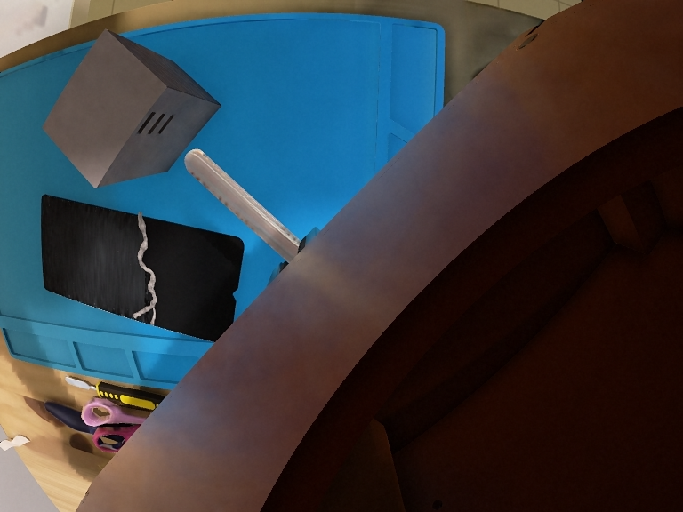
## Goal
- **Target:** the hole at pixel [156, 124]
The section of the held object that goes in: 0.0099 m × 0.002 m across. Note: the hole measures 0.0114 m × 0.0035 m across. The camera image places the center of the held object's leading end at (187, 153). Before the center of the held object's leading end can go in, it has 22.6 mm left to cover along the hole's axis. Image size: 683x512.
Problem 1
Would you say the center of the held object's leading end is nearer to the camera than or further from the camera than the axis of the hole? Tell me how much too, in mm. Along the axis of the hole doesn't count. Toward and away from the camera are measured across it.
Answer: 8 mm nearer
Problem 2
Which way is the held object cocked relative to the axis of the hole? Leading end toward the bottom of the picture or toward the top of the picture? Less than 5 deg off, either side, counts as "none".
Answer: none
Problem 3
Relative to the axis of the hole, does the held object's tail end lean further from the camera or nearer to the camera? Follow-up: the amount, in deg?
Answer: 0.1 deg nearer
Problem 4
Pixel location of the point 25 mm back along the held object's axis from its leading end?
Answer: (231, 193)
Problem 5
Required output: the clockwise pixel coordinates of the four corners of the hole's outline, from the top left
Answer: (162, 113), (165, 114), (150, 134), (146, 134)
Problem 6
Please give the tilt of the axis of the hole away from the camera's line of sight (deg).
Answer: 67.5
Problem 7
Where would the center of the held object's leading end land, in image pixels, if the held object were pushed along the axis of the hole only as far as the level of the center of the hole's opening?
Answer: (152, 118)
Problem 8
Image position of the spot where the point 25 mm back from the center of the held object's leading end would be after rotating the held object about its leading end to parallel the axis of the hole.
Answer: (230, 194)
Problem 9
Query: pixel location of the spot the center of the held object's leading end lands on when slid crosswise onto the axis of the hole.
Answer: (190, 157)
